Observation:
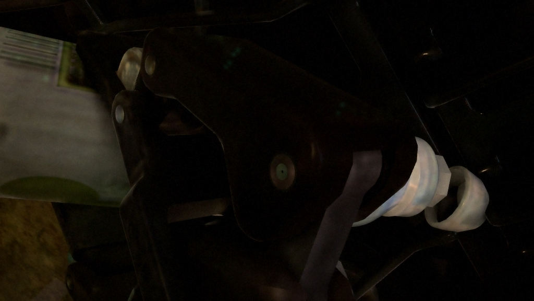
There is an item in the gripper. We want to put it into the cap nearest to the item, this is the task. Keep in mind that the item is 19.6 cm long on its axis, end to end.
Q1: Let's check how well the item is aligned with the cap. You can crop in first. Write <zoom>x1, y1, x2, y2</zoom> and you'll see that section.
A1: <zoom>390, 130, 500, 240</zoom>
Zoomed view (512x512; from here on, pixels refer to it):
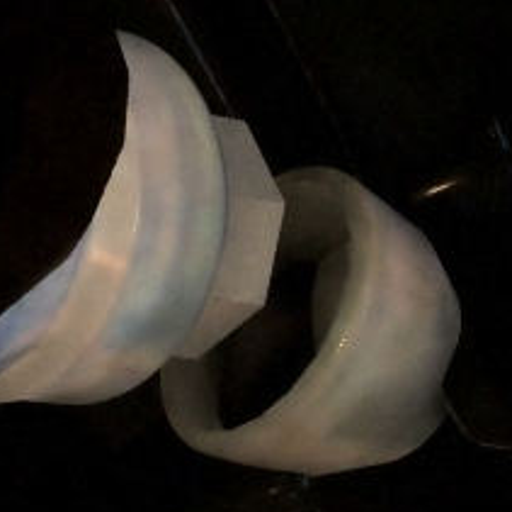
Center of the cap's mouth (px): [255, 304]
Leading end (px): [185, 231]
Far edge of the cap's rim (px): [193, 273]
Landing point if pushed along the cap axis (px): [254, 265]
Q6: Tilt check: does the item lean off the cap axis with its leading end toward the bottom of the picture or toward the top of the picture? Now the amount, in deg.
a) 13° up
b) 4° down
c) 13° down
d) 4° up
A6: a
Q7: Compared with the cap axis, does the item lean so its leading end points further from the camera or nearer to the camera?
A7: Further
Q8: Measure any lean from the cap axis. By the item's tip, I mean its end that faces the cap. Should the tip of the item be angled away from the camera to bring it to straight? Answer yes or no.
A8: no
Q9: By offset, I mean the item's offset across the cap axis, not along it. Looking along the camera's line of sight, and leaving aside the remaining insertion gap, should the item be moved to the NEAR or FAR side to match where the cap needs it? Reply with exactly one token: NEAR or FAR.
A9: NEAR
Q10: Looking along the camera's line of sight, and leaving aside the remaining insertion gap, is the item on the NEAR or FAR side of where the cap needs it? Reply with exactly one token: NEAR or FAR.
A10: FAR
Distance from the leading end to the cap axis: 5 mm
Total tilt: 22°
